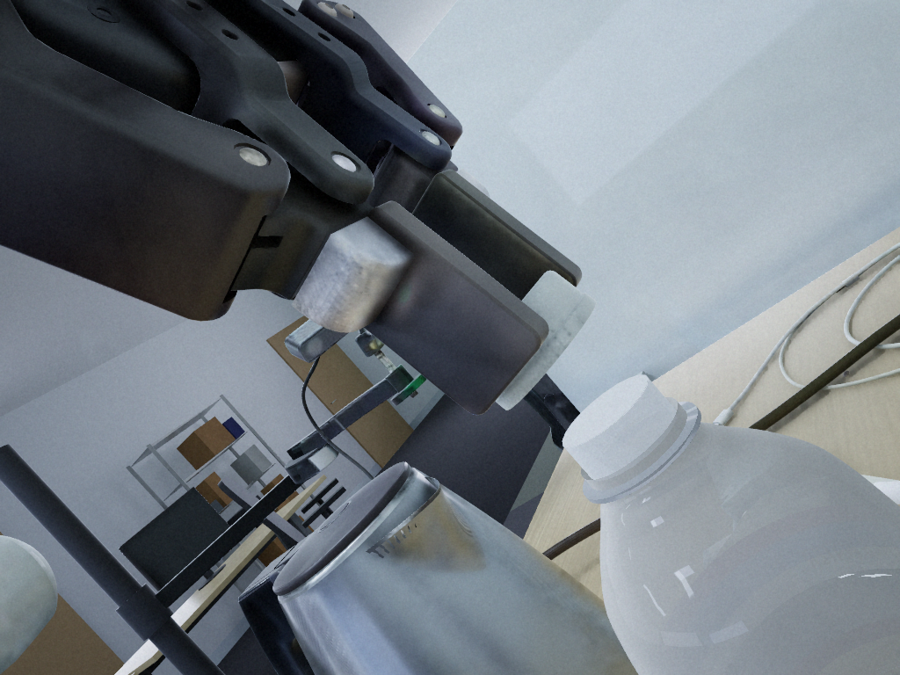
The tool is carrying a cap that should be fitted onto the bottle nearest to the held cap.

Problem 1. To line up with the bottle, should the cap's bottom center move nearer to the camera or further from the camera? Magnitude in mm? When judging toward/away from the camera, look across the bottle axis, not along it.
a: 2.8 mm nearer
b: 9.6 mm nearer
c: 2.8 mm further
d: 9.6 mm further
c
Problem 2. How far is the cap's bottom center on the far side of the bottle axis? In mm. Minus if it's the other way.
-2.8
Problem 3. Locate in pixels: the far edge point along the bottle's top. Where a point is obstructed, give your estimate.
(594, 399)
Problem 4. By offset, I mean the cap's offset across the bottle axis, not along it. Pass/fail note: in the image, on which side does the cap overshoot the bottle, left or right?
Left
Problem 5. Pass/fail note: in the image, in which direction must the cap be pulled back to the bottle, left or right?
Right
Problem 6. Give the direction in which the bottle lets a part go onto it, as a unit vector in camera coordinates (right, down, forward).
[0.66, 0.75, 0.05]
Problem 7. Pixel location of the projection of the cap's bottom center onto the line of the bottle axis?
(552, 351)
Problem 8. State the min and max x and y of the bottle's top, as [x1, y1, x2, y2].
[561, 374, 648, 447]
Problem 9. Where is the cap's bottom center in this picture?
(551, 356)
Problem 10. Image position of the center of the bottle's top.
(603, 410)
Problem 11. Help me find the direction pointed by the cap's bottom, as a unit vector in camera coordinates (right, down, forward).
[0.77, 0.63, -0.04]
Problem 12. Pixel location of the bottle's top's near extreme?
(614, 422)
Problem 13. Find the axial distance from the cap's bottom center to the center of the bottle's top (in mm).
16.0 mm
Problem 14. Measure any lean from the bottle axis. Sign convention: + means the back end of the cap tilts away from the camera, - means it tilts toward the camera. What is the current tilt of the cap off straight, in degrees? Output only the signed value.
+4
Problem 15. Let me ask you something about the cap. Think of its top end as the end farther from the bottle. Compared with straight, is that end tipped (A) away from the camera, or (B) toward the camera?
A
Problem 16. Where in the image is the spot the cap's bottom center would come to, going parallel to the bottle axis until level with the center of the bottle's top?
(603, 415)
